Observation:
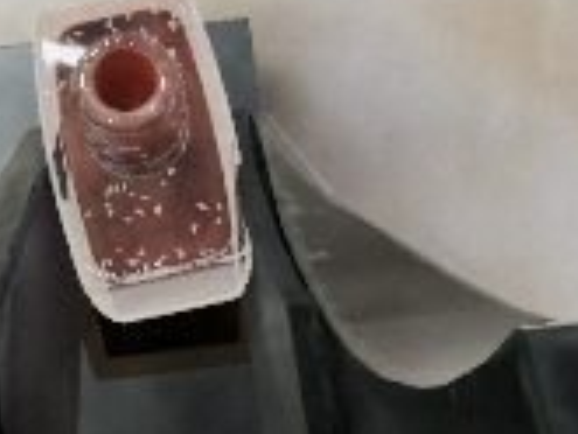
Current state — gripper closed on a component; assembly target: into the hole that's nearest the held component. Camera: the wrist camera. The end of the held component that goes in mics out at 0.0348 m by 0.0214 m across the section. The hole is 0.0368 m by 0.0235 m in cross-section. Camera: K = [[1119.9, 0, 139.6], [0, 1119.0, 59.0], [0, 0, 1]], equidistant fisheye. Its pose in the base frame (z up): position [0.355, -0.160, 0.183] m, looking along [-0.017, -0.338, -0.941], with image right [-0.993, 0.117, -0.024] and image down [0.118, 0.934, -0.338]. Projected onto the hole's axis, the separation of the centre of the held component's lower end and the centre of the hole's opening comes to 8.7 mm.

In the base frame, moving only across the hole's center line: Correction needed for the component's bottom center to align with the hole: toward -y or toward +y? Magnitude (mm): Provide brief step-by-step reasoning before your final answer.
Move to the right ≈ 0.6 mm, along [-0.99, 0.12, 0.00]
Move toward the bottom of the picture ≈ 1.9 mm, along [0.12, 0.99, 0.00]
y: 0.6 × 0.12 + 1.9 × 0.99 = 2.0 mm
Answer: +y, 2.0 mm

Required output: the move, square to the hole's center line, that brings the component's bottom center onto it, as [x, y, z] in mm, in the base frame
[-0.4, 1.9, 0.0]

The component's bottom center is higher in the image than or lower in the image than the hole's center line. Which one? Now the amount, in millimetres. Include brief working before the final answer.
Bottom at (154, 199), hole at (159, 224)
Gap along the axis ≈ 8.7 mm
Pushed straight in, it lands at (155, 212)
Its miss has a component of 12.6 px toward the top of the picture
Scale that way ≈ 6.72 px/mm
Offset = 12.6 / 6.72 = 1.9 mm
Answer: higher, 1.9 mm

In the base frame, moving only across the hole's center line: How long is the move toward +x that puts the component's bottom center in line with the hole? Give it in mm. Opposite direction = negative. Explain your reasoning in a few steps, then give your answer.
Move to the right ≈ 0.6 mm, along [-0.99, 0.12, 0.00]
Move toward the bottom of the picture ≈ 1.9 mm, along [0.12, 0.99, 0.00]
x: 0.6 × -0.99 + 1.9 × 0.12 = -0.4 mm
Answer: -0.4

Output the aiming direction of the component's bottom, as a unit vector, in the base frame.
[-0.05, 0.06, -1.00]

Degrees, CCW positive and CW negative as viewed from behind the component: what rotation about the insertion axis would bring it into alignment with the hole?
-5°

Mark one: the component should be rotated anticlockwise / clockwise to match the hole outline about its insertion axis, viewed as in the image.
clockwise

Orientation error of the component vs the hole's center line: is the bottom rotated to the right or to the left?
right

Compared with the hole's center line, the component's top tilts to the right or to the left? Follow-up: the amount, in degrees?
left, 3 deg

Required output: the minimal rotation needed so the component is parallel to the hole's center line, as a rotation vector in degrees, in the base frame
[-3, -3, 0]

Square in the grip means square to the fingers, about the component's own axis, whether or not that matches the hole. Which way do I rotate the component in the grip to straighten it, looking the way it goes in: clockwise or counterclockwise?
clockwise

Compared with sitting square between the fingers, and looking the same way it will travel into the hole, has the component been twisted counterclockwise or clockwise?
counterclockwise

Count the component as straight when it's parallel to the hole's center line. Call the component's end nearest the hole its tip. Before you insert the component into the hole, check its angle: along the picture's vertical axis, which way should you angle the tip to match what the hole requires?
Up

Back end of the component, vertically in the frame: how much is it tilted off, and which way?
3°, up
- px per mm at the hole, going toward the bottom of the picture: 6.7
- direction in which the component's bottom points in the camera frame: [0.08, 0.39, 0.92]
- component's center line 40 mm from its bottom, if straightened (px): (150, 115)
